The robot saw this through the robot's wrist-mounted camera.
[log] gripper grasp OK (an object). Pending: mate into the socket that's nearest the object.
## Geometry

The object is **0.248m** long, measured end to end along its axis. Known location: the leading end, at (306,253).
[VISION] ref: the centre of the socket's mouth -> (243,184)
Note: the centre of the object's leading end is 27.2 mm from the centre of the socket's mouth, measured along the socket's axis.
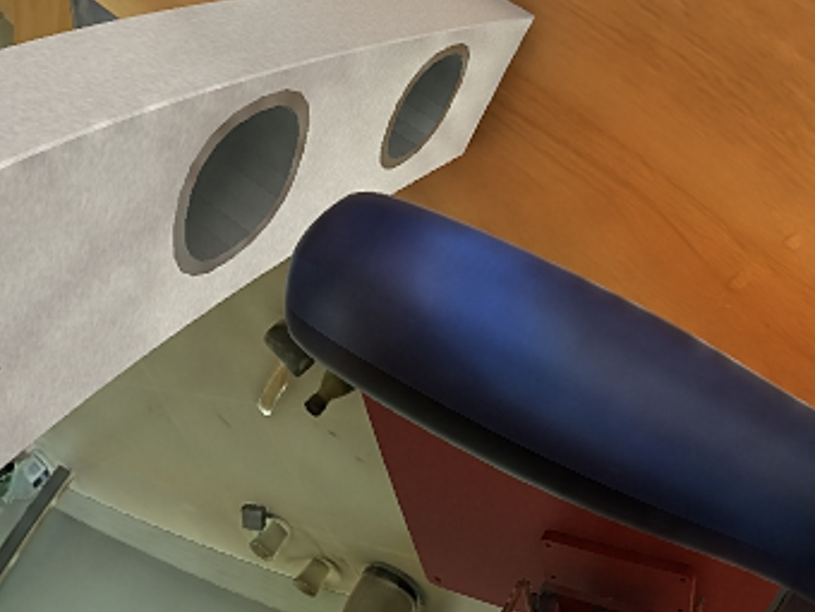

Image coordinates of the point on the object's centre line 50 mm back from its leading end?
(581,392)
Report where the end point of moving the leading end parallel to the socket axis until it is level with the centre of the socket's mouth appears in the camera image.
(194,172)
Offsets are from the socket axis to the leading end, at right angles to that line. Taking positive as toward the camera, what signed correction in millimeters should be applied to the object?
-18.2 mm
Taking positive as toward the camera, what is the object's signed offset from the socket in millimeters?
+18.2 mm
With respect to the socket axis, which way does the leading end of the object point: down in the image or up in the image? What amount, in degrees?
Down, 7°
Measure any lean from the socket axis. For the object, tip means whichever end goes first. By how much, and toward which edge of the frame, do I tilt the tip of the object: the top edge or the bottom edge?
7° toward the top edge
